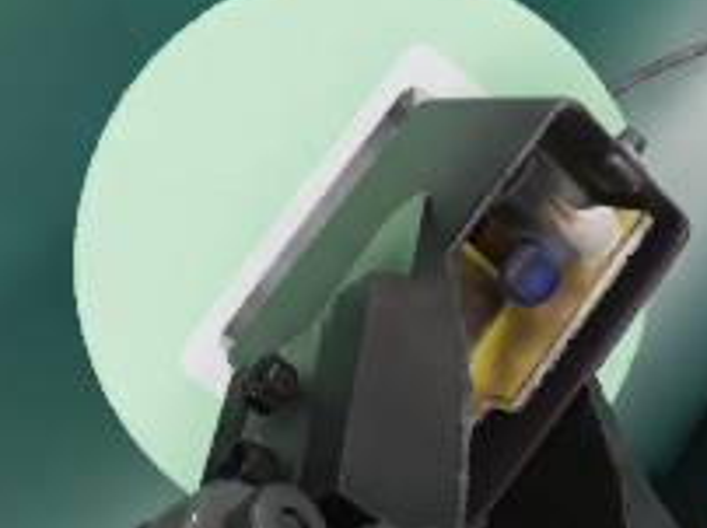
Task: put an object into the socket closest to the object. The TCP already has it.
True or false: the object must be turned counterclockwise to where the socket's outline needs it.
True
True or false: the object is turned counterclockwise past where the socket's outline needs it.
False
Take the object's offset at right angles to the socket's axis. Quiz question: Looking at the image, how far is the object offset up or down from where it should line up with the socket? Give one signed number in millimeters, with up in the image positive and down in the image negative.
-1 mm
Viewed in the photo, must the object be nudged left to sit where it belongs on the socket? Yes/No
No
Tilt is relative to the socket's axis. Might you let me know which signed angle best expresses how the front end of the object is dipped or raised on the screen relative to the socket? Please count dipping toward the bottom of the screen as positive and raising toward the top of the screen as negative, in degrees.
-2°
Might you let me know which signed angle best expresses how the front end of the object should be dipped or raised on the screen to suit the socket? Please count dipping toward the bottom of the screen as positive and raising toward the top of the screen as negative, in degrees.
+2°
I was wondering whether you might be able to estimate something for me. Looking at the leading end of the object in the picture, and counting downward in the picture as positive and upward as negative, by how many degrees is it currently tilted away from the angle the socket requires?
-2°
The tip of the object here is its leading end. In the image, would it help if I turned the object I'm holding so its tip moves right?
Yes
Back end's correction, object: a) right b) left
b
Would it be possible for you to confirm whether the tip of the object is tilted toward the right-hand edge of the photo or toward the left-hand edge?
It is tilted toward the left-hand edge.
